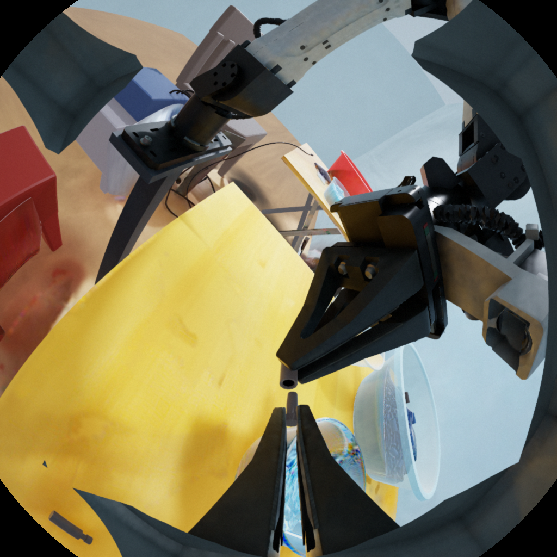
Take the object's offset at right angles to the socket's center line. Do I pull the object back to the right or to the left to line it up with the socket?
left
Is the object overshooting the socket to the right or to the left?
right
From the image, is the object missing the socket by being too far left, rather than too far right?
No
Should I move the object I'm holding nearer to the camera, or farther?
I should move it nearer.
